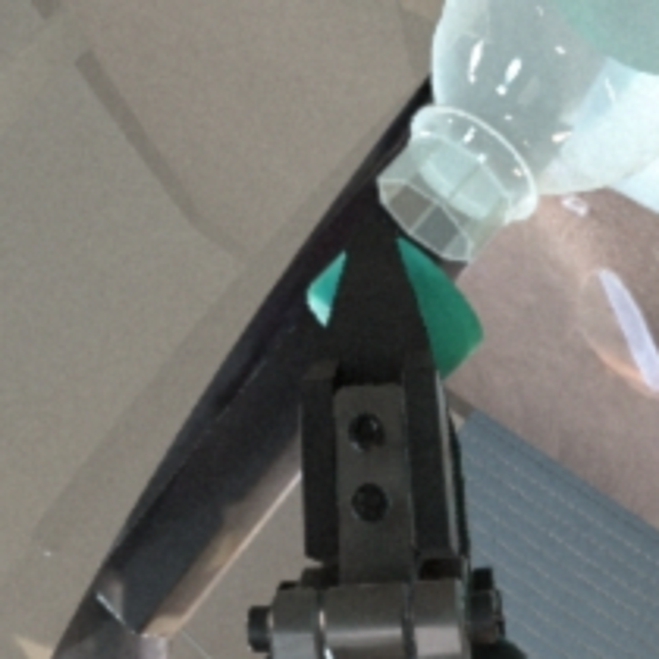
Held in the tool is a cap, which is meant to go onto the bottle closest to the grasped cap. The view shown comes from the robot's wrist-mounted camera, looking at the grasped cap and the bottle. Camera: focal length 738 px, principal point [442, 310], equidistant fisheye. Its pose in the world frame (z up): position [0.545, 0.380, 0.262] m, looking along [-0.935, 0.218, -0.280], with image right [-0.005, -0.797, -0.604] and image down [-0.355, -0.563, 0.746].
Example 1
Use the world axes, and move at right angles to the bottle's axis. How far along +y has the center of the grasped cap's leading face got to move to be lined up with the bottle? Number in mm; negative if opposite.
+9
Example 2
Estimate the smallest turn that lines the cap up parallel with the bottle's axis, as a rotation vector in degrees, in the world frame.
[5, -1, 0]
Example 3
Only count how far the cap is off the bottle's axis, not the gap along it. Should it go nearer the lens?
No
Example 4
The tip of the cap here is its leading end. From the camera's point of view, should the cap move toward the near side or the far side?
Toward the far side.
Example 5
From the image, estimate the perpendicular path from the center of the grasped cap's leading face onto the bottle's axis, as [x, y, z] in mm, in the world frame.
[-1.1, 9.1, 0.0]
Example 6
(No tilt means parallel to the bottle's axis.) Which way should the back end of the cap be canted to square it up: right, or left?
It should be canted right.
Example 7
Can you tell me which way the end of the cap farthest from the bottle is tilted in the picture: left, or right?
Left
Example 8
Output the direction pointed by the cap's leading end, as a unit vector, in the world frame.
[-0.01, -0.09, -1.00]
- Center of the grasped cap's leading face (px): [424, 286]
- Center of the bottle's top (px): [424, 220]
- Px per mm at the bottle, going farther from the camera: 1.8
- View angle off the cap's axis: 74°
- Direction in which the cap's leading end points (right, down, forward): [0.67, -0.69, 0.27]
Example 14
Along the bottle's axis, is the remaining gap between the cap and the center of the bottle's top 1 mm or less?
No
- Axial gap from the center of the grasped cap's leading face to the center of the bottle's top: 12 mm
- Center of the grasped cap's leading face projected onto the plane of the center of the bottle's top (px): [460, 242]
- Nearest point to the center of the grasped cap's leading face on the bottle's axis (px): [388, 263]
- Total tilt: 5°
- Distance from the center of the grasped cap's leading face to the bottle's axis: 9 mm
